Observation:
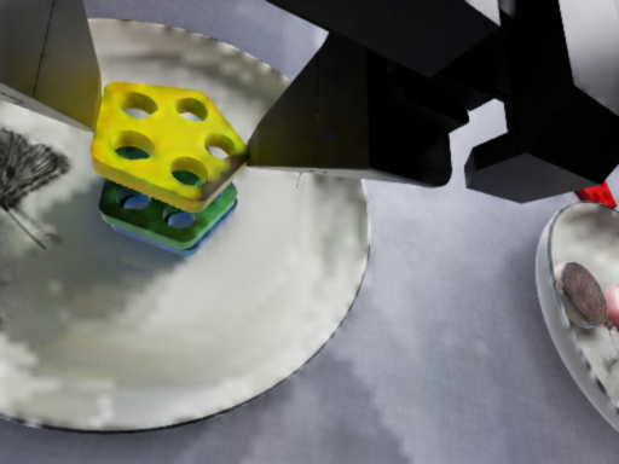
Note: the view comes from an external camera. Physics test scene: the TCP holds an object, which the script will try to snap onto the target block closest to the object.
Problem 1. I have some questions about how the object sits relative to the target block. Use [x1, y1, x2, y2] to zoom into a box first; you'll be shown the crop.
[70, 80, 340, 350]
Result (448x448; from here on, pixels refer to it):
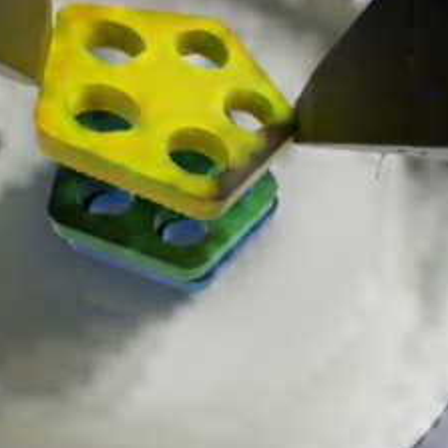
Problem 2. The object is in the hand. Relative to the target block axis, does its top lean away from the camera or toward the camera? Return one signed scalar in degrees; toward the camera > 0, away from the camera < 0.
-3
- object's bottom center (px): (170, 115)
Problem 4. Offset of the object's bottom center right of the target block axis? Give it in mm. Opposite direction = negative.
0.6
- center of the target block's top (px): (167, 170)
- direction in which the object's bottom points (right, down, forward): [-0.47, 0.45, 0.75]
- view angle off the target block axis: 32 degrees
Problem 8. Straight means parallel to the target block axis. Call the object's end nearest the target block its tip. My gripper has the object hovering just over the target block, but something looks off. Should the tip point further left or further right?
Further right.
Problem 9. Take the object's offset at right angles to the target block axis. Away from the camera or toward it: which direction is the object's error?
Away from the camera.
